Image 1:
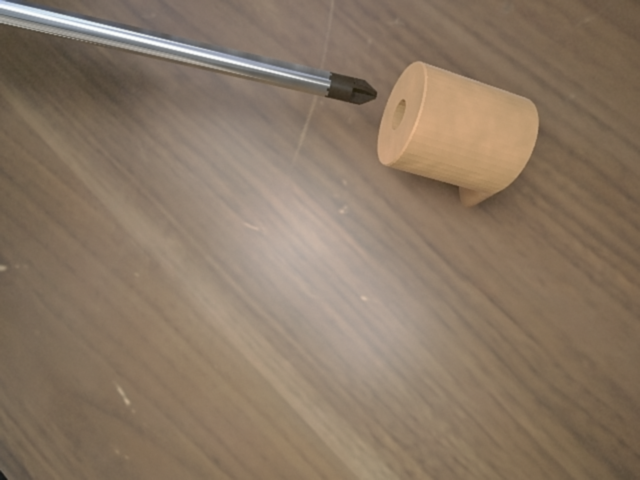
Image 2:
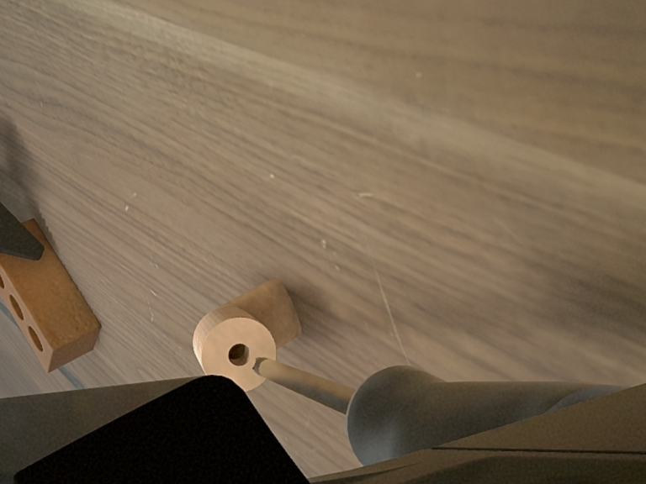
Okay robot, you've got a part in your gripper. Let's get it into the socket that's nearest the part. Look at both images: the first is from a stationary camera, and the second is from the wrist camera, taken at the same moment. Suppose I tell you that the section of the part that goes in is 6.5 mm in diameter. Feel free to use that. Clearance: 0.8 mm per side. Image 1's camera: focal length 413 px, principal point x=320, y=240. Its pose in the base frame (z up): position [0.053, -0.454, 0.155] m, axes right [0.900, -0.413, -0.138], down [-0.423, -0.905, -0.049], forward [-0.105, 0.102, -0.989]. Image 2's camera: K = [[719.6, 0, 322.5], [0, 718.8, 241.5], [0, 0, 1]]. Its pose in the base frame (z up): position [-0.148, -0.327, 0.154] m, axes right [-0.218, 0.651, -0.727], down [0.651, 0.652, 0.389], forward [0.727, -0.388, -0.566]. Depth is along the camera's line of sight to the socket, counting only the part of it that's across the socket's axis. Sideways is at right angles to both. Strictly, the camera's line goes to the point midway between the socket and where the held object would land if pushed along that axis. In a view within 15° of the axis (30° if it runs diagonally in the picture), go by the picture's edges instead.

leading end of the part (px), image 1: x=376, y=95
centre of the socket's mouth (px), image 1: x=398, y=114
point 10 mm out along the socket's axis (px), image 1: x=364, y=104
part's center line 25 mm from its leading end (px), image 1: x=286, y=75
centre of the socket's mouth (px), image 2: x=239, y=354
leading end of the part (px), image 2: x=257, y=364
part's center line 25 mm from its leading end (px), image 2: x=278, y=372
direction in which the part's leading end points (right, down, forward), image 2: [-0.35, 0.05, 0.94]
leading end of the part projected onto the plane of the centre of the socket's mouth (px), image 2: x=254, y=361
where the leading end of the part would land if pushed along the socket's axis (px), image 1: x=396, y=102
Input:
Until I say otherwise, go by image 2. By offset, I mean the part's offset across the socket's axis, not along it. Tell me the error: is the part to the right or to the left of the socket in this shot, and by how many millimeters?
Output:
To the right, 6 millimeters
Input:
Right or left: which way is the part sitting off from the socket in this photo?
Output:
right
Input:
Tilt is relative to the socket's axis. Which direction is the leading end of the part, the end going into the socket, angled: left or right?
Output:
left
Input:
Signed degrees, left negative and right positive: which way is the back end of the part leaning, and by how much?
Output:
+5°
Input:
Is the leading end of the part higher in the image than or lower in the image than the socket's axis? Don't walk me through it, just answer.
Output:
lower
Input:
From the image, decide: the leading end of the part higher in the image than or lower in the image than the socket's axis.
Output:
lower
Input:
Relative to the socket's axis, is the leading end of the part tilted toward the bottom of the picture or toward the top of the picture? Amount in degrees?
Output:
down, 4°
